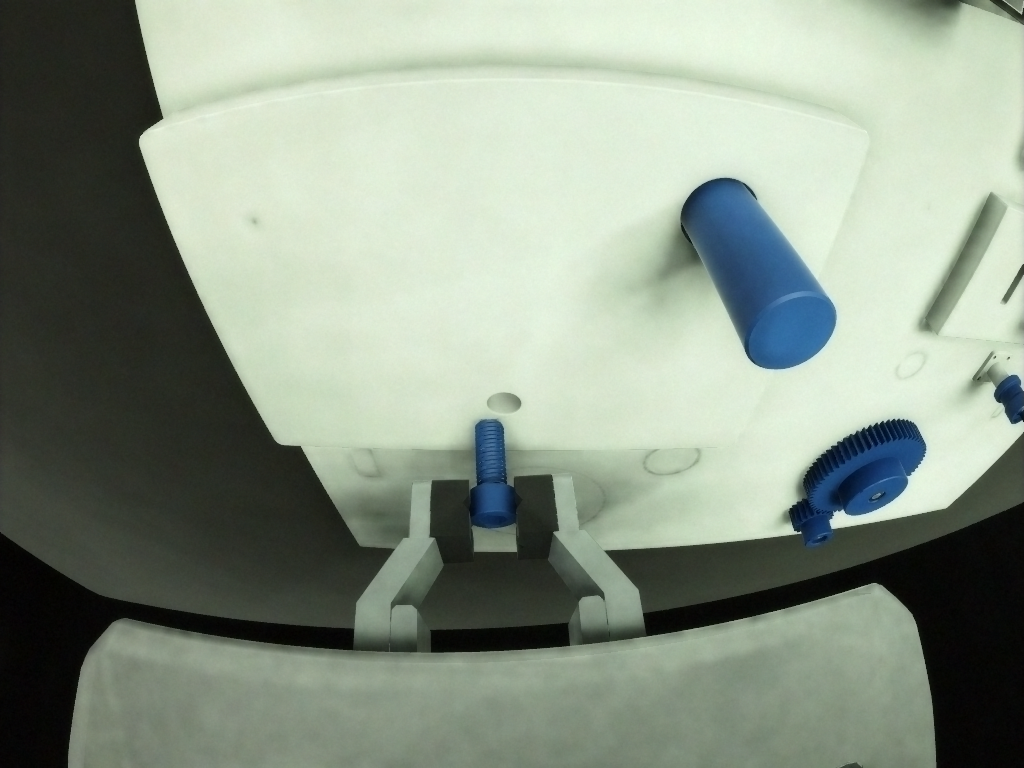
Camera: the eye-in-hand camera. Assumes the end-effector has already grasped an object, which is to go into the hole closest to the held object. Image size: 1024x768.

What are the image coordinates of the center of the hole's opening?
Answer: (504, 404)
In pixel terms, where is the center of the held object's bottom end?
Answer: (489, 426)
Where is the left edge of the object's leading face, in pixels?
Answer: (474, 427)
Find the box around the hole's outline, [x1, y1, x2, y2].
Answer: [487, 393, 520, 414]
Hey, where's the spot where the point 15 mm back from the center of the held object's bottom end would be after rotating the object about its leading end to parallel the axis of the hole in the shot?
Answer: (487, 471)
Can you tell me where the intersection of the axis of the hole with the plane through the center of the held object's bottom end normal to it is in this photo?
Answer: (503, 407)
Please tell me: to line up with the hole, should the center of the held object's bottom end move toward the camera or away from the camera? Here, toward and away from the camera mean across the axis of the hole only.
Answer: Toward
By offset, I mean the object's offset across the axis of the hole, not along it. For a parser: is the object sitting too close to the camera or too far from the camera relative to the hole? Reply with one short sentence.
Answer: It is too far from the camera.
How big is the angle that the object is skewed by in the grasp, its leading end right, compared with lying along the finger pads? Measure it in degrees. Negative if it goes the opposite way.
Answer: -1
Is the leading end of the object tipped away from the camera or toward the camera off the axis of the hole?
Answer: Toward
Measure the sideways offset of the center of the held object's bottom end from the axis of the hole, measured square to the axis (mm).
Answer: 9.5
